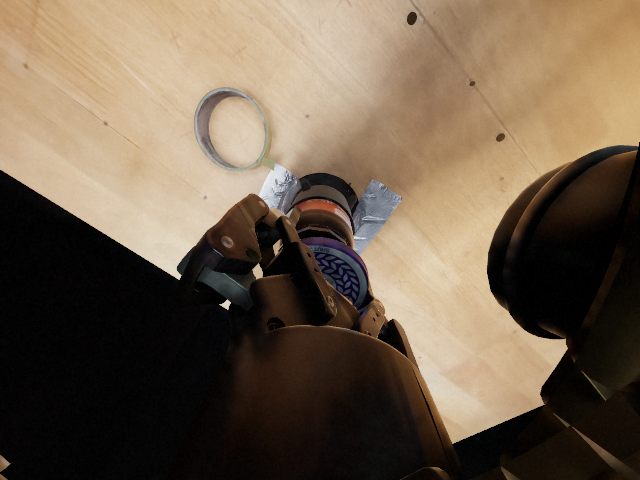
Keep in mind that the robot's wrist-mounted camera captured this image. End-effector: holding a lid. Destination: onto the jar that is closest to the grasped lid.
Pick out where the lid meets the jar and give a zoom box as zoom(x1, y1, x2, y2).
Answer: zoom(230, 180, 390, 340)
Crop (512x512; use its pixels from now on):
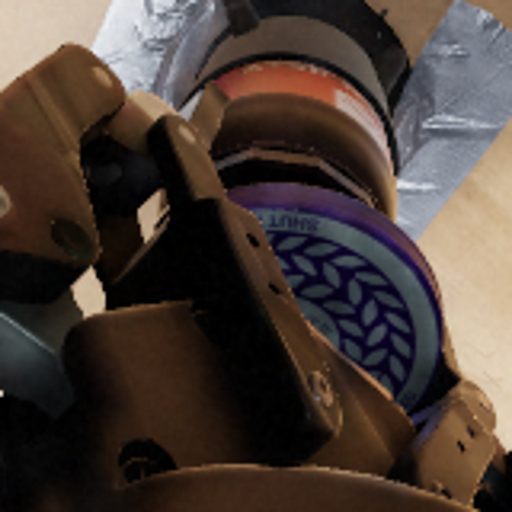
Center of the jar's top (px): [269, 270]
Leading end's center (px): [284, 321]
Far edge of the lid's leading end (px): [273, 434]
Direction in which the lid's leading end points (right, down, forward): [0.07, -0.45, 0.89]
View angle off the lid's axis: 38°
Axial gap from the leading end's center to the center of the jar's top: 26 mm
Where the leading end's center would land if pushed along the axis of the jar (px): [288, 261]
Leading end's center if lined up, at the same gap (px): [262, 330]
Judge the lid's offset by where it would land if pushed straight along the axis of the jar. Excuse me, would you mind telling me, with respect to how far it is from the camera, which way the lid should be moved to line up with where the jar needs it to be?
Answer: Farther from the camera
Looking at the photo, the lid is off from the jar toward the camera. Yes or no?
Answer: Yes
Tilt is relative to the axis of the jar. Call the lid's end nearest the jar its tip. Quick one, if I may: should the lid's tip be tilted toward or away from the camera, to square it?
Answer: Away
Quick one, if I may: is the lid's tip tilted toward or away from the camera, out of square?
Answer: Toward
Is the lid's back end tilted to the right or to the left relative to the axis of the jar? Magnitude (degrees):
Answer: 2° left
